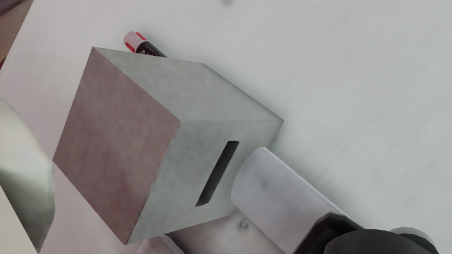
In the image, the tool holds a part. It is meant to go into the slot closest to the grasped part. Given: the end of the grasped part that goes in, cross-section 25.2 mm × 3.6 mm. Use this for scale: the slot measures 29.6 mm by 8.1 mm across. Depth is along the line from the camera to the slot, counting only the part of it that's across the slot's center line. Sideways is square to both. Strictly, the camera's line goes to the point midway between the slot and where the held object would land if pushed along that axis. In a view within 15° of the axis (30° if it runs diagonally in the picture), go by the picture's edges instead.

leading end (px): (241, 169)
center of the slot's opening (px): (217, 174)
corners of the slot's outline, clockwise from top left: (227, 141), (240, 140), (207, 203), (194, 207)
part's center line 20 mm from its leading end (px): (281, 204)
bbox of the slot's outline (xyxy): [194, 140, 240, 207]
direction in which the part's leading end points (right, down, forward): [-0.68, -0.57, 0.46]
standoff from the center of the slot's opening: 6.4 mm
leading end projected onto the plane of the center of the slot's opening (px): (229, 159)
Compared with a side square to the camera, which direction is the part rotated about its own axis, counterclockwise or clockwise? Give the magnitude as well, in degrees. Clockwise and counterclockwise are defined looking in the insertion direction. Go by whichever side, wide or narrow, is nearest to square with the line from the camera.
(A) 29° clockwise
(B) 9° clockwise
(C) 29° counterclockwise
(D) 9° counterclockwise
C
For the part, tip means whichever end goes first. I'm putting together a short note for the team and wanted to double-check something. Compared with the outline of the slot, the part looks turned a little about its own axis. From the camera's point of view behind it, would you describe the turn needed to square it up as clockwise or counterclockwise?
Clockwise
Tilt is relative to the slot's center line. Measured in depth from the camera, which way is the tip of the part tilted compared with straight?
Toward the camera
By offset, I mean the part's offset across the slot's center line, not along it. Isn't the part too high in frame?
Yes
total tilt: 3°
